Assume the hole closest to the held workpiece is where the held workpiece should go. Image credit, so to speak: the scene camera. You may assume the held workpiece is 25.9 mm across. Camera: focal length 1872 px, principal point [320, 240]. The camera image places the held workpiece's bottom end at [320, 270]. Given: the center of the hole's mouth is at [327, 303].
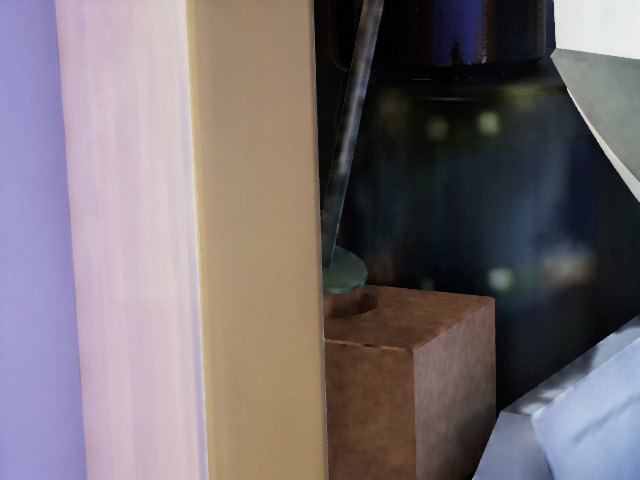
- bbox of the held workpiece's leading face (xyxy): [274, 246, 366, 294]
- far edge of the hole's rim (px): [326, 290]
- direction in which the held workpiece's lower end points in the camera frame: [-0.17, 0.87, 0.47]
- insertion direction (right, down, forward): [0.04, 0.97, 0.24]
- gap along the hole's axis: 10.1 mm
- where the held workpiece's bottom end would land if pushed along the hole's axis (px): [321, 305]

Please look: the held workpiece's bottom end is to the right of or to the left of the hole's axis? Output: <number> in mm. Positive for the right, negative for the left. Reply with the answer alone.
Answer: -1.5

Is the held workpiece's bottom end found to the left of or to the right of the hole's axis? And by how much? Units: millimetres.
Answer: left, 1.5 mm

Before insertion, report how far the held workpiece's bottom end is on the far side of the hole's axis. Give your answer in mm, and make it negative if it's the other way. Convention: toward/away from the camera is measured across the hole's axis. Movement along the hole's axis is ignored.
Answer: -1.5

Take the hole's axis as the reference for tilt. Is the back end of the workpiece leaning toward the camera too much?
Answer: Yes
